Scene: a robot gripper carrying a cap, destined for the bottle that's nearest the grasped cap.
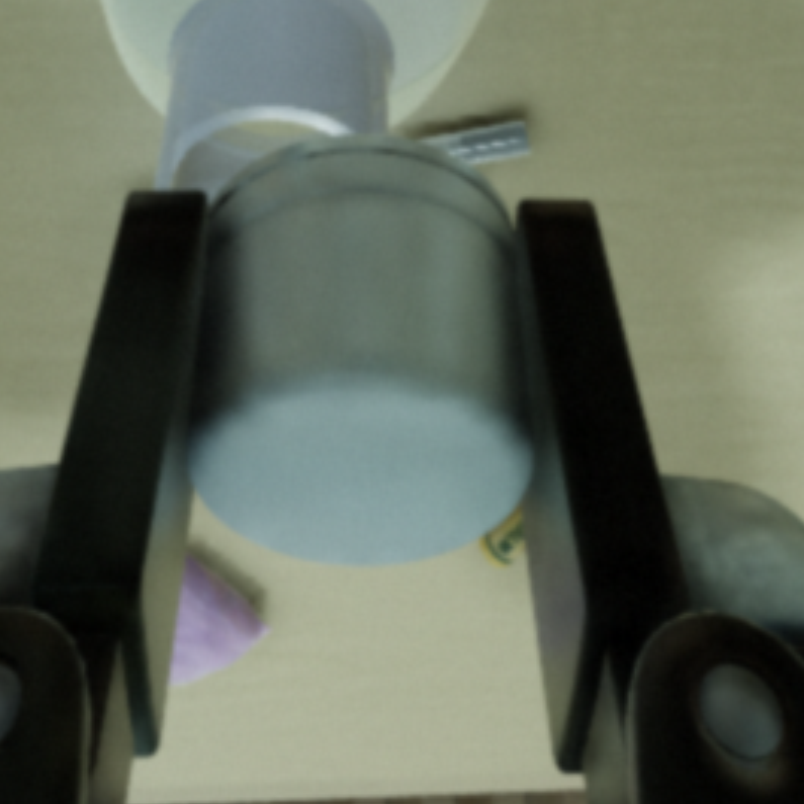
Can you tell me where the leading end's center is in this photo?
(356, 239)
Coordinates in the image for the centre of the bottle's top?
(274, 202)
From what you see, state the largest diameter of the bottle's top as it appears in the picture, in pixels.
241 px
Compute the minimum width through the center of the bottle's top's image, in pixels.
182 px
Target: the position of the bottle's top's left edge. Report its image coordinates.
(152, 199)
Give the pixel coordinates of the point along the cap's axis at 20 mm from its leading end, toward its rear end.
(354, 434)
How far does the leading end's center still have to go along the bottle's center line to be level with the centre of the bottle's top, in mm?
3.6 mm
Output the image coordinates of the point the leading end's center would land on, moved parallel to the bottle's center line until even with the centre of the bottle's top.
(356, 213)
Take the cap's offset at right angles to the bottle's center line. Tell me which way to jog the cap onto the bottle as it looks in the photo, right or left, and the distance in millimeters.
Left, 8.6 millimeters
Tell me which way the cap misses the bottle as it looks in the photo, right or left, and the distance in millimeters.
Right, 8.6 millimeters
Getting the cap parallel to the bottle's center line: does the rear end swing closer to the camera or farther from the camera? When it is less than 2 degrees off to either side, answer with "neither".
closer
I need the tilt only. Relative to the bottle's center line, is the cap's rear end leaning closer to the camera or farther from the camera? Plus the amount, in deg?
farther, 6.2 degrees
